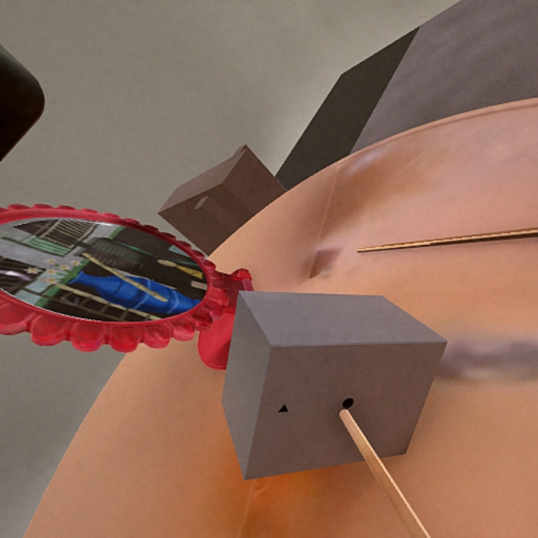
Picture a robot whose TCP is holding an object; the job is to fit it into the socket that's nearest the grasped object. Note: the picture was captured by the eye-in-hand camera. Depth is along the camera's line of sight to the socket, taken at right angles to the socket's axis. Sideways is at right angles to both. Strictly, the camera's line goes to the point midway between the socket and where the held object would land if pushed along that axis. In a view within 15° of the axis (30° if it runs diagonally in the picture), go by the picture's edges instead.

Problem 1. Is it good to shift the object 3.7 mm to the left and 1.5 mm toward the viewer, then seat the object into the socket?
No. That move goes the wrong way. Tilt the object's rear end 2° to the right and 12° away from the viewer, pivoting on its leading end. Move the object 3.7 mm to the right and 1.5 mm toward the viewer. Then push it straight in.
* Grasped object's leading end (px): [344, 413]
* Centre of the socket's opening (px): [348, 403]
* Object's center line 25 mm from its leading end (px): [373, 461]
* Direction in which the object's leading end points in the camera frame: [-0.17, -0.21, 0.96]
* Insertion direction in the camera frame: [-0.32, -0.35, 0.88]
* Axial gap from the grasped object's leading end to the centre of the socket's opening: 1.6 mm
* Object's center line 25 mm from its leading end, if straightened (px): [382, 468]
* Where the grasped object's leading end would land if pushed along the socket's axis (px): [342, 411]
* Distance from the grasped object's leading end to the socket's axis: 4.0 mm
